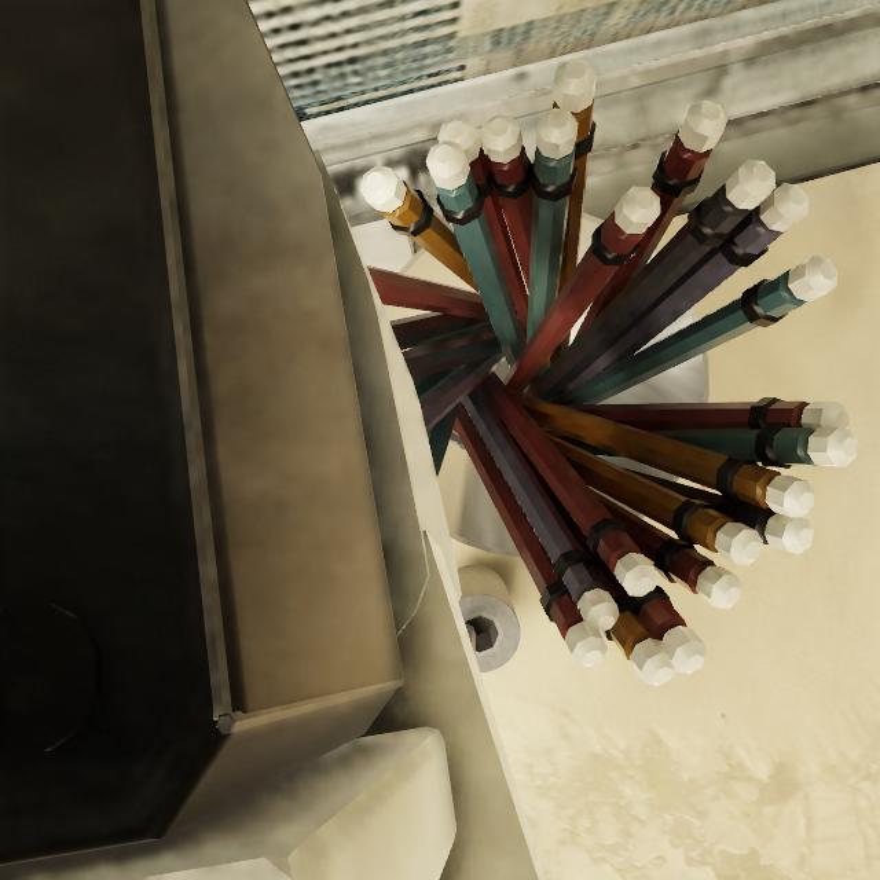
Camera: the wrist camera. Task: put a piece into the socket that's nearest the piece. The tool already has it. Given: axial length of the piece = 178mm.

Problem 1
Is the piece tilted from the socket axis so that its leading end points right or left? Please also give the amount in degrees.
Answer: Can't tell exactly from this view: somewhere between 26° left and 22° right. A closer look or another angle would help.
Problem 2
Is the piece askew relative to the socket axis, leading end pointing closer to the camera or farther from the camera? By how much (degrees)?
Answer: Hard to tell from this view: somewhere between 7° closer and 41° farther. A closer look or another angle would help.
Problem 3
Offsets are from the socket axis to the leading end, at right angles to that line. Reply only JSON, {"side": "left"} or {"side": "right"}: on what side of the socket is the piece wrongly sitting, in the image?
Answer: {"side": "left"}
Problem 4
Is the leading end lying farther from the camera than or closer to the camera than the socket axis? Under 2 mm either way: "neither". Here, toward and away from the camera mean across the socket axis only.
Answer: neither
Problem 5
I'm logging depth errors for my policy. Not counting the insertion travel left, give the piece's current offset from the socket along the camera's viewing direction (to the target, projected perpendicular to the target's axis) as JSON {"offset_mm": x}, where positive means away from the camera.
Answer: {"offset_mm": -2}
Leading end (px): (465, 633)
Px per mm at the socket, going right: 3.0
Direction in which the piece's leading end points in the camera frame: [0.06, -0.03, 1.00]
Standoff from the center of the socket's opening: 1 mm
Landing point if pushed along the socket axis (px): (464, 632)
